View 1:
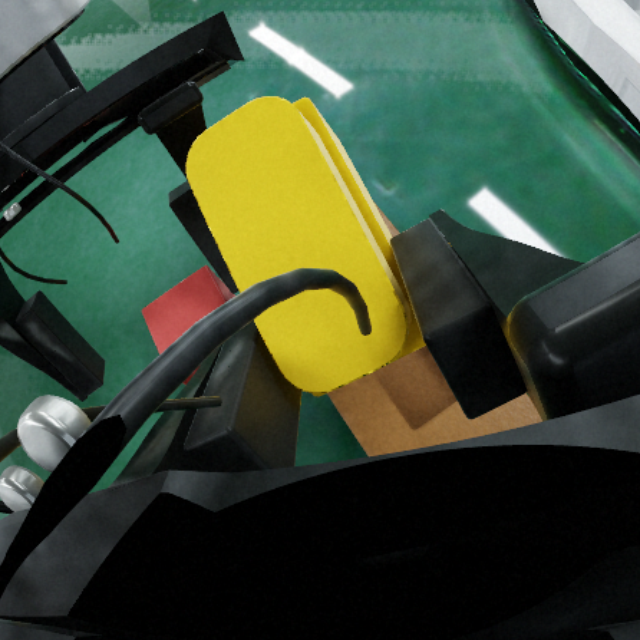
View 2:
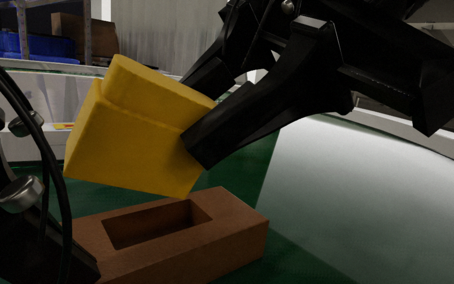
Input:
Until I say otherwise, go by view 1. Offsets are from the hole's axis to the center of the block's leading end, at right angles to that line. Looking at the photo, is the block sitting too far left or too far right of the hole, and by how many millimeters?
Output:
Too far left, 13.0 mm
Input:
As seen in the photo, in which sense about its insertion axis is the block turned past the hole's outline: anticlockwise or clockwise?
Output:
clockwise
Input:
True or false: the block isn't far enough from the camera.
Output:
False
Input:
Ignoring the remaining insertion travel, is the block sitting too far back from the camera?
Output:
Yes.
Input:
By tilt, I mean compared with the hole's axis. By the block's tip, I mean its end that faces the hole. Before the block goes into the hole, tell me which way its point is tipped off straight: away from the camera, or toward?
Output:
Away
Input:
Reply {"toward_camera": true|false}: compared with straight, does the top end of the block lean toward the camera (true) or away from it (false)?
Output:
{"toward_camera": true}
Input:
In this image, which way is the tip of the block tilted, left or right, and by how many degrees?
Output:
Right, 7 degrees
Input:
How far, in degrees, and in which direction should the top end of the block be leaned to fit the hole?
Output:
7° to the right
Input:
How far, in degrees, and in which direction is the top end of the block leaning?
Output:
7° to the left
